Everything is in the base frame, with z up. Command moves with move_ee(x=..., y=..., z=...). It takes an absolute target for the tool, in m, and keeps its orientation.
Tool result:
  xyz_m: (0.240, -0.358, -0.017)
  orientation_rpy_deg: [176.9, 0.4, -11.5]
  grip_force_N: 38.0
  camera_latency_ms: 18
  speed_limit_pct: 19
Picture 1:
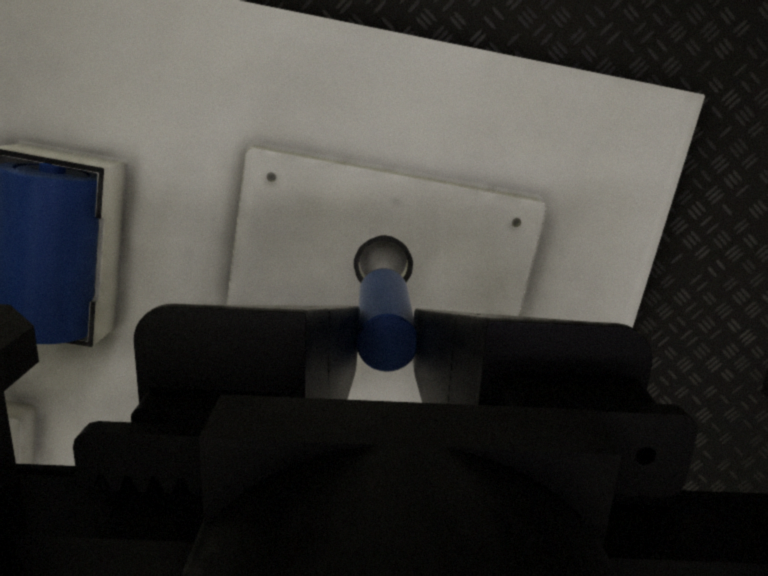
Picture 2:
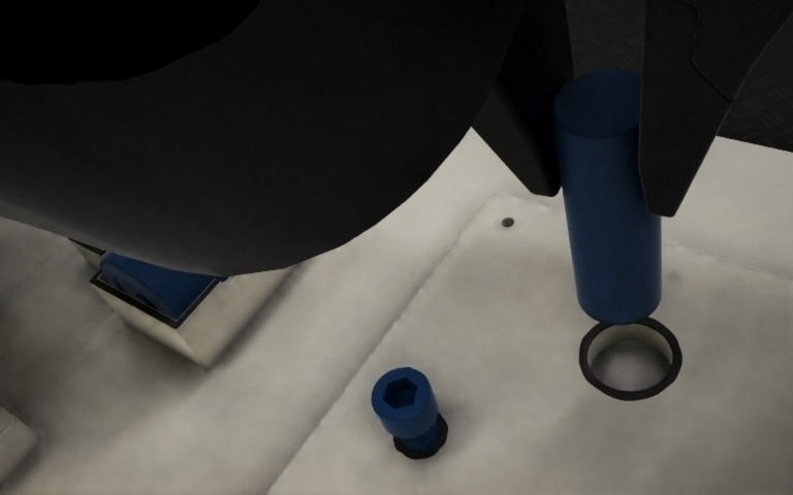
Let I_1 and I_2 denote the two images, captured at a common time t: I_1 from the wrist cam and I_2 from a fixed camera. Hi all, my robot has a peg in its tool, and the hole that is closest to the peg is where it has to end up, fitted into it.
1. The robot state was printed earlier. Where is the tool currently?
(0.240, -0.358, -0.017)
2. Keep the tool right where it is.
move_ee(x=0.240, y=-0.358, z=-0.017)
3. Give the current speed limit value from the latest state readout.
19%
